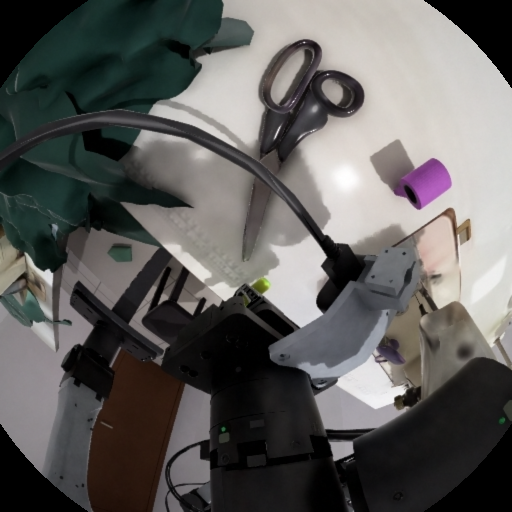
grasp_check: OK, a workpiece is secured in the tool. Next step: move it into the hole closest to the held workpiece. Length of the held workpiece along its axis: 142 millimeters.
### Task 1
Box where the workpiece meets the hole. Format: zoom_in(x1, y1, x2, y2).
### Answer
zoom_in(190, 140, 430, 380)
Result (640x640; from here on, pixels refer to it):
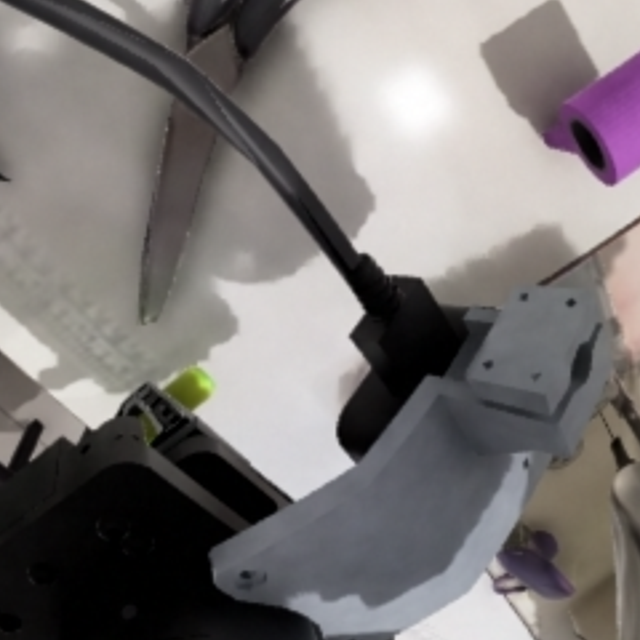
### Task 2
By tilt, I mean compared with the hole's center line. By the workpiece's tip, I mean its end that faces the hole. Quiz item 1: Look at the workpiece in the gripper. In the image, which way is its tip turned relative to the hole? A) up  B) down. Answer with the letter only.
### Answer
A
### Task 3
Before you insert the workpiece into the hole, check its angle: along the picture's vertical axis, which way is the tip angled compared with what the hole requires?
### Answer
Up
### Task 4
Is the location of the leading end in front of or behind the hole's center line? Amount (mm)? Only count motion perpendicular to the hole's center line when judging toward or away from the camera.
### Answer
Can't tell exactly from this view: probably between 2 mm behind and 13 mm behind. A closer look or another angle would help.
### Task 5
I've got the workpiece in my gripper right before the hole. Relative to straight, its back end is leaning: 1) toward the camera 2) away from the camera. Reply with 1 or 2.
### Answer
1
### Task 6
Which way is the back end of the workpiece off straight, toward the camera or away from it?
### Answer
Toward the camera, by 10.6°.
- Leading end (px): (208, 375)
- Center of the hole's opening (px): (588, 145)
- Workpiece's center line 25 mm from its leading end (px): (155, 418)
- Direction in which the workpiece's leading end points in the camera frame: [0.73, -0.64, -0.22]
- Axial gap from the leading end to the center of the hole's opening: 141 mm
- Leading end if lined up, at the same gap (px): (206, 383)
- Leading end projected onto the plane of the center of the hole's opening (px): (579, 141)
